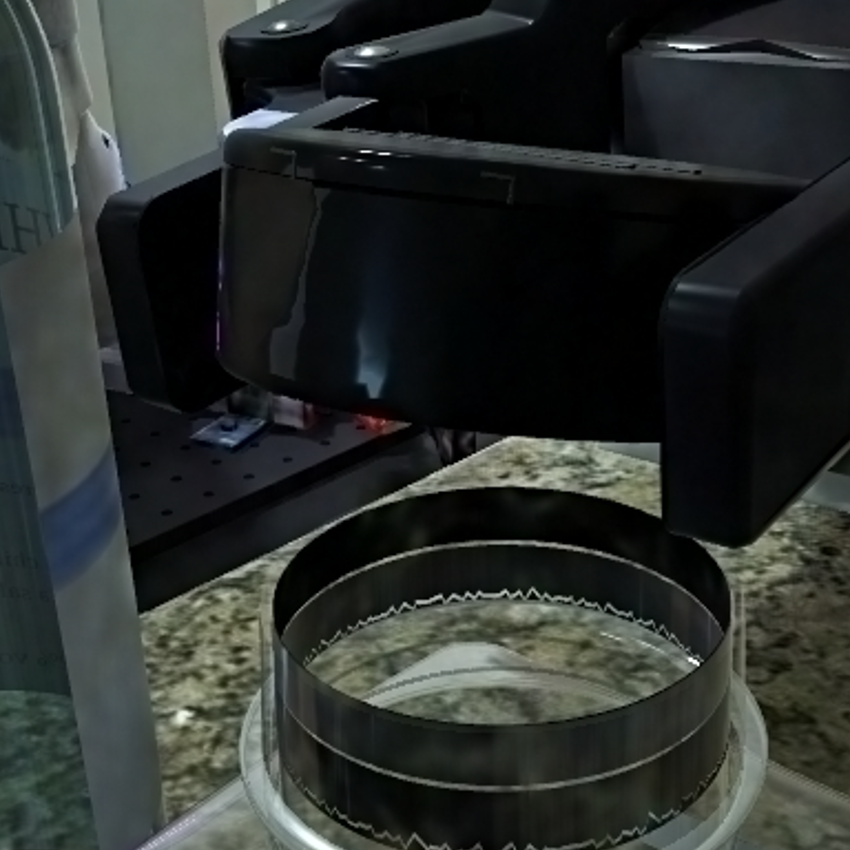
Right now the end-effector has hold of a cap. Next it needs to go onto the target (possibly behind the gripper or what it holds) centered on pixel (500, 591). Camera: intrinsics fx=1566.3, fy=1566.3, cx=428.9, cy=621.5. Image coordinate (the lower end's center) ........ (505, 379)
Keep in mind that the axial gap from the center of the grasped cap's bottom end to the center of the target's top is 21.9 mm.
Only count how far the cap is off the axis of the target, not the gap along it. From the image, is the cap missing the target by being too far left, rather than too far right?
No
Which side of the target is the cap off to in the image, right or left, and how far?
Right, 0.6 mm
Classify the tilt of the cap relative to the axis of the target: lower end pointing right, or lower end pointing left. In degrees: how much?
left, 6°
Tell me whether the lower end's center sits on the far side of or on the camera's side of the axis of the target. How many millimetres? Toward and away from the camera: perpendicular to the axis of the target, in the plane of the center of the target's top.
far side, 2.4 mm
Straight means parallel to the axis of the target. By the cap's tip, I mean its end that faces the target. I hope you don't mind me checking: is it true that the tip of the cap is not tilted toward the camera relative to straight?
No
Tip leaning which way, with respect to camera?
Toward the camera.
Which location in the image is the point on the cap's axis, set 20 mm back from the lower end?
(528, 159)
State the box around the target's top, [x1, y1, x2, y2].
[258, 482, 744, 732]
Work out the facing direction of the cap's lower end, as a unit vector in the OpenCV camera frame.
[-0.09, 0.94, 0.32]
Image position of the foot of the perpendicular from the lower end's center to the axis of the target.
(498, 389)
